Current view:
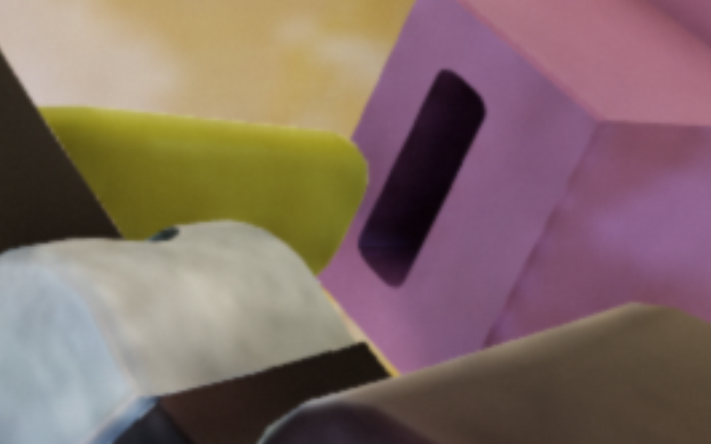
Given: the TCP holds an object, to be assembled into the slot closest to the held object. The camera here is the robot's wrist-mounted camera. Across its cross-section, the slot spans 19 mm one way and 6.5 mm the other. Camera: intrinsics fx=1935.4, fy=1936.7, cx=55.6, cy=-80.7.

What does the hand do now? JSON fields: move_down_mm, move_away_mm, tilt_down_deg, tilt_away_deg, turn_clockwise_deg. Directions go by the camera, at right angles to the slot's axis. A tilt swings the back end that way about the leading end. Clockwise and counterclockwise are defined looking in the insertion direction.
{"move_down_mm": -3.1, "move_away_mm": 2.6, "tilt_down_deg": 1, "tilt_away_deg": 5, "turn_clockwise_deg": 1}
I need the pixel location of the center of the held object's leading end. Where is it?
[343, 216]
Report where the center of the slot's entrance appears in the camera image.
[419, 179]
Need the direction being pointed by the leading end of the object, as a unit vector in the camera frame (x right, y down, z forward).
[0.78, 0.12, 0.61]
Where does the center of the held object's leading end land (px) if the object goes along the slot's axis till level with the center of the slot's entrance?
[442, 218]
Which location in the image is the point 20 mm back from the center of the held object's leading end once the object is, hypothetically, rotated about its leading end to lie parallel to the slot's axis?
[137, 214]
